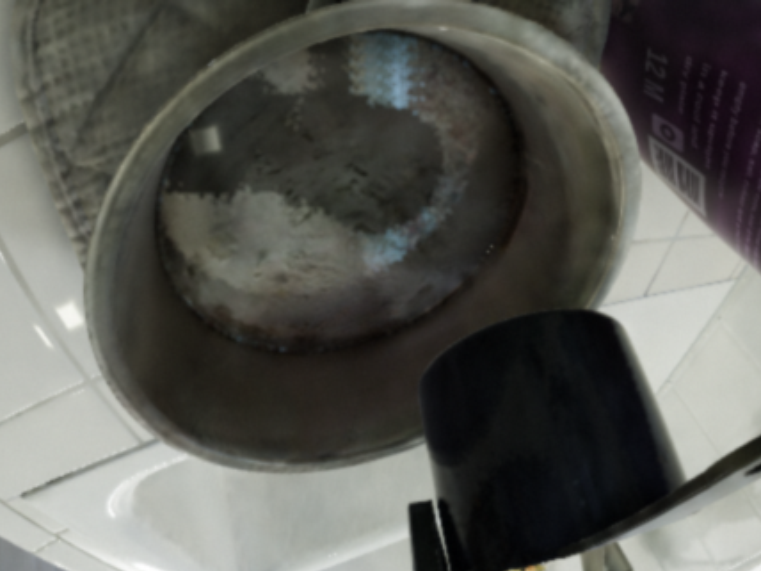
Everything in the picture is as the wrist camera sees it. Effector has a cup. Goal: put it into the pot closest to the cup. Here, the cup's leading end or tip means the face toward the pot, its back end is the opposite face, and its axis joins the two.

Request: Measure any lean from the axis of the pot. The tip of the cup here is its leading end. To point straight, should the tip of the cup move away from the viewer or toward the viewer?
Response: away
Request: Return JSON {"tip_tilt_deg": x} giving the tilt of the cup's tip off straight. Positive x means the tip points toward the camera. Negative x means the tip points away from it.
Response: {"tip_tilt_deg": 6.0}
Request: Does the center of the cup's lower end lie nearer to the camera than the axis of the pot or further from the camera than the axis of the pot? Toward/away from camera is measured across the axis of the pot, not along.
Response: Further
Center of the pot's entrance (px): (401, 309)
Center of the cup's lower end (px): (522, 363)
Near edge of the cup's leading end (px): (500, 316)
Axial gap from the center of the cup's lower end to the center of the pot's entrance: 15.0 mm
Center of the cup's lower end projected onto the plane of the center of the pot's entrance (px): (500, 331)
